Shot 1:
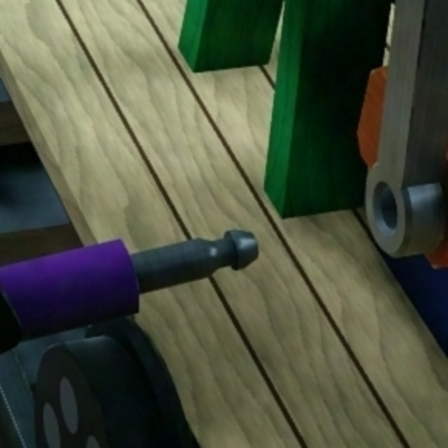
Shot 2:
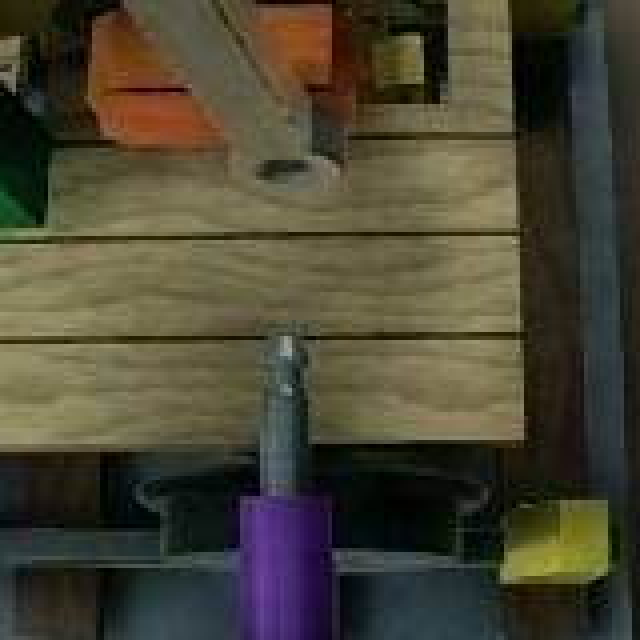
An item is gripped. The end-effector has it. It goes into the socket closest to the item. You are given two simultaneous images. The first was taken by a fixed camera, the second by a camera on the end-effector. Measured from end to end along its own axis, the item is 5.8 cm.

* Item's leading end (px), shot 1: [254, 245]
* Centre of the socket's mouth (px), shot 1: [385, 208]
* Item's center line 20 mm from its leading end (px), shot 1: [125, 276]
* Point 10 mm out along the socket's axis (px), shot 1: [324, 218]
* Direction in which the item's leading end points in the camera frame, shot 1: [0.93, -0.24, 0.27]
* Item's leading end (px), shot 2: [285, 337]
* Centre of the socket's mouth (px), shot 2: [286, 170]
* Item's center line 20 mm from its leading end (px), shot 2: [286, 499]
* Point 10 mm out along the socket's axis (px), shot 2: [285, 246]
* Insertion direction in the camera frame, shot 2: [-0.01, -0.97, 0.22]
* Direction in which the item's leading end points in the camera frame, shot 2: [-0.01, -0.99, 0.13]
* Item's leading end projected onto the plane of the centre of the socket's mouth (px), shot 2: [287, 179]
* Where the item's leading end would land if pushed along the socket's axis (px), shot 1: [381, 224]

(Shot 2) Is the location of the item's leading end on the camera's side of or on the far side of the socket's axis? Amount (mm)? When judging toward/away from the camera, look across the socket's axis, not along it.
3 mm to the far side

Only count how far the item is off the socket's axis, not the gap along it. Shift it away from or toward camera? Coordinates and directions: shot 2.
Toward

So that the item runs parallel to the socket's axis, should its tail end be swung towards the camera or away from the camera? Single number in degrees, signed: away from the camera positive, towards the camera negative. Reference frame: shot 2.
-5

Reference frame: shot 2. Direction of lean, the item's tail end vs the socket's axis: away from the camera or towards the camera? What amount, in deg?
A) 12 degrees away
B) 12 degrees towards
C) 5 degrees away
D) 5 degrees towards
C

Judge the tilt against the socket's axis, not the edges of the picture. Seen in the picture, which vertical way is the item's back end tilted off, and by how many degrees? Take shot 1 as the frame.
Down, 4°

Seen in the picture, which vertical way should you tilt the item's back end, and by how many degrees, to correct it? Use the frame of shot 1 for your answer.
Up, 4°
